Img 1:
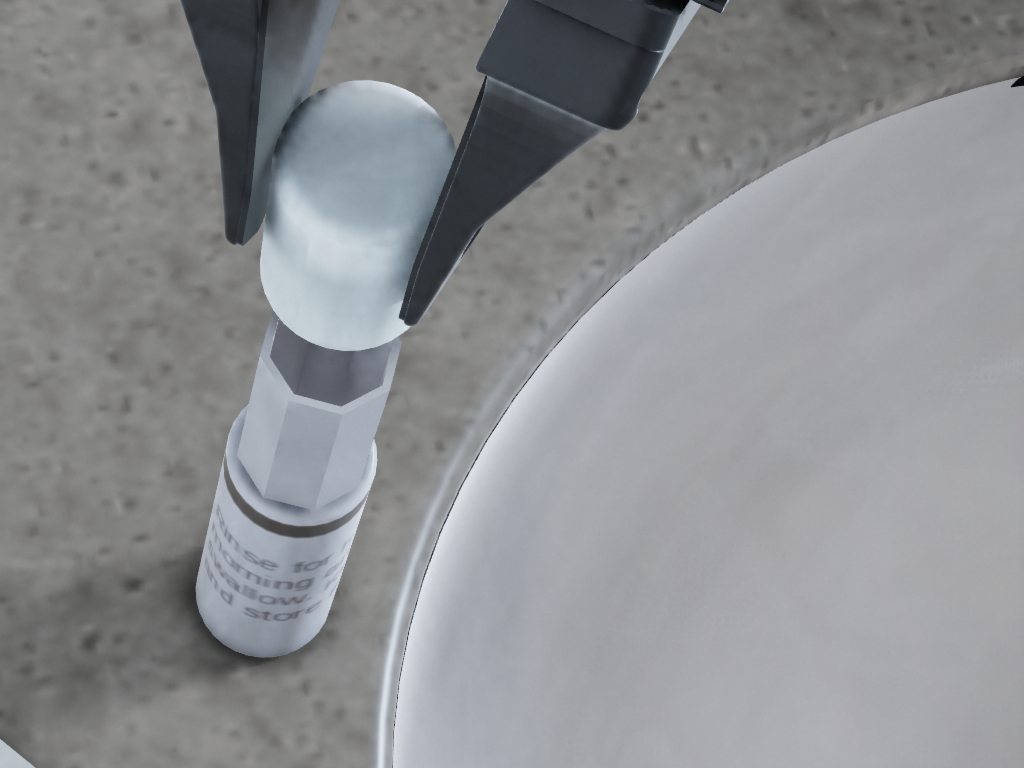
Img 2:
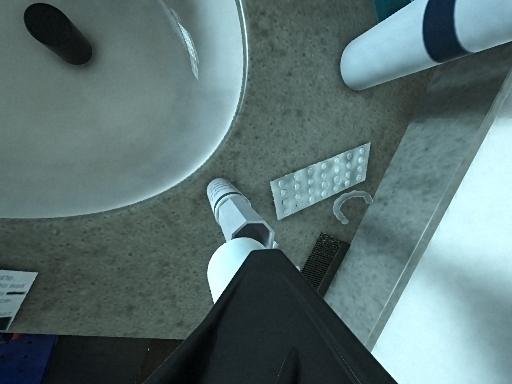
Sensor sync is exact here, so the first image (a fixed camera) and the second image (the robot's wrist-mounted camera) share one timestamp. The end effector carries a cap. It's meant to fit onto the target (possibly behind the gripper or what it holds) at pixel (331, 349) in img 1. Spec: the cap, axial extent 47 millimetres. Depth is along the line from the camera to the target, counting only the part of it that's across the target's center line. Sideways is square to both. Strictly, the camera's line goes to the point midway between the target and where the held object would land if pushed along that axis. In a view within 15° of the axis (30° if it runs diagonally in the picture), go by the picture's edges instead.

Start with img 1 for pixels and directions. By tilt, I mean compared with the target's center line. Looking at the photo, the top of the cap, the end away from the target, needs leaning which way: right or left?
right
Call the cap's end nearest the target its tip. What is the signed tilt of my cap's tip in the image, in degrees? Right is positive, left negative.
2°
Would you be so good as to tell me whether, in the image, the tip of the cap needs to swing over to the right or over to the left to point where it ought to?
It needs to swing 2° over to the left.
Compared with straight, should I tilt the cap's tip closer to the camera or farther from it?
Closer to the camera.
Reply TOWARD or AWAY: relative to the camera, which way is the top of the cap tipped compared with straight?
TOWARD
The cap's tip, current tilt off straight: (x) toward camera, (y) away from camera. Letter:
y
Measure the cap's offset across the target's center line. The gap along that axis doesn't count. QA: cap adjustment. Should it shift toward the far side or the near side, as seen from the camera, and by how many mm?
Near side, 12.4 mm
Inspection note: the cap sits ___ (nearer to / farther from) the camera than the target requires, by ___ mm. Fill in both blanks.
Farther from, 12.4 mm
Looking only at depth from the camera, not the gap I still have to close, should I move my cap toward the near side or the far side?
Toward the near side.
